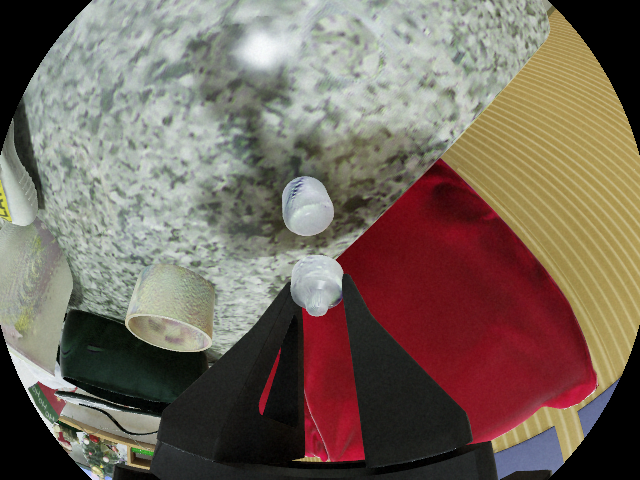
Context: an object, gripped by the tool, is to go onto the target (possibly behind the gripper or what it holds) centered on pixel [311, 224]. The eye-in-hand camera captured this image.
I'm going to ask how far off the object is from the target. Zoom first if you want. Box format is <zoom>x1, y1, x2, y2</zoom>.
<zoom>270, 200, 420, 350</zoom>
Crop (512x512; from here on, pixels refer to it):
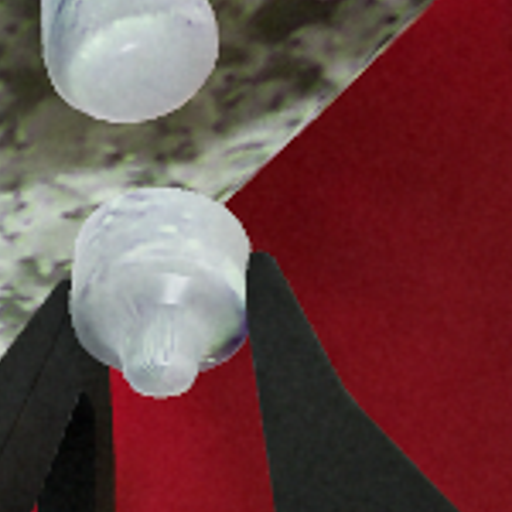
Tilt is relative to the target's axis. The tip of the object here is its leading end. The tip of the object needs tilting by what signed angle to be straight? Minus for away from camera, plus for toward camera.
+10°
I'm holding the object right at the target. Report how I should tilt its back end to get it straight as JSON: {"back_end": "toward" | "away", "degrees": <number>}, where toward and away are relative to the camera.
{"back_end": "away", "degrees": 10}
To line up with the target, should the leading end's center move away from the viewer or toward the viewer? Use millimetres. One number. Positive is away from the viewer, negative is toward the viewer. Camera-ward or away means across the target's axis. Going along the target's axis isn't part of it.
-0.4
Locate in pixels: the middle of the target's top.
[140, 84]
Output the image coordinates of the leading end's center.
[162, 250]
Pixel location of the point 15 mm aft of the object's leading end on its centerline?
[161, 339]
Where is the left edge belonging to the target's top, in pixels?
[87, 96]
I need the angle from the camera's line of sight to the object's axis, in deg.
45
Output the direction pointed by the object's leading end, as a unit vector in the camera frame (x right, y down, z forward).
[0.01, -0.59, 0.81]
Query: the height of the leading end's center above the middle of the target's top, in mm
32.4
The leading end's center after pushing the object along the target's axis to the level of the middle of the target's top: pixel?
[126, 89]
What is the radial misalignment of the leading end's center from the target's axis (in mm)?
2.3
